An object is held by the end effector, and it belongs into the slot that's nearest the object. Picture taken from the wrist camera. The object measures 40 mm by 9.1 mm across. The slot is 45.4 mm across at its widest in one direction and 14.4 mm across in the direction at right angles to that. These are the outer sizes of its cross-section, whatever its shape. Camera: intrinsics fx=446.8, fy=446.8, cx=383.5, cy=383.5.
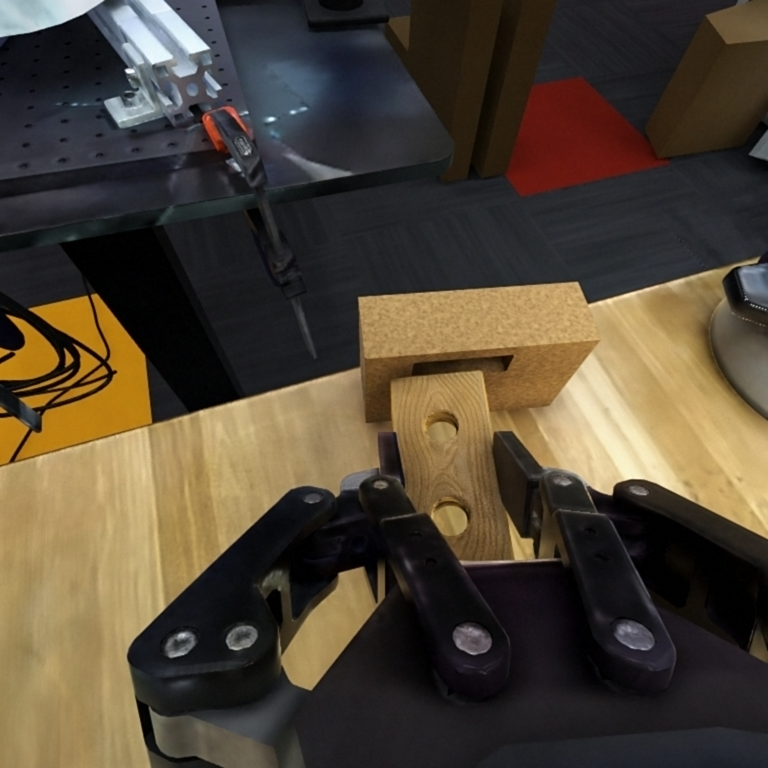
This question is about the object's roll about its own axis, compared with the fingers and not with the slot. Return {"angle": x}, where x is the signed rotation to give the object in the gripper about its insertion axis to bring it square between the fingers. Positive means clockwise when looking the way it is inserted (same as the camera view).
{"angle": 9}

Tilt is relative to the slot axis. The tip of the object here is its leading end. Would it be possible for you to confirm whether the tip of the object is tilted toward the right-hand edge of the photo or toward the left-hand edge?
It is tilted toward the right-hand edge.

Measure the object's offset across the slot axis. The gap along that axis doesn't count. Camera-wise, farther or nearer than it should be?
Nearer

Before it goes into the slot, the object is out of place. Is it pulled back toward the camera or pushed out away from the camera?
Pulled back

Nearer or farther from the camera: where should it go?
farther

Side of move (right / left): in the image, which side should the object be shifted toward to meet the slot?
Right

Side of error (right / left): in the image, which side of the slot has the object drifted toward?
Left

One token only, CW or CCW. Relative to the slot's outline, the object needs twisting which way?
CW

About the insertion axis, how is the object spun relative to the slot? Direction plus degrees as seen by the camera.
CCW 9°

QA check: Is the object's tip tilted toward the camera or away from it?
The tip is tilted 6° away from the camera.

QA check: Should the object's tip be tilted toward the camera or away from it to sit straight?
The tip should be tilted 6° toward the camera.
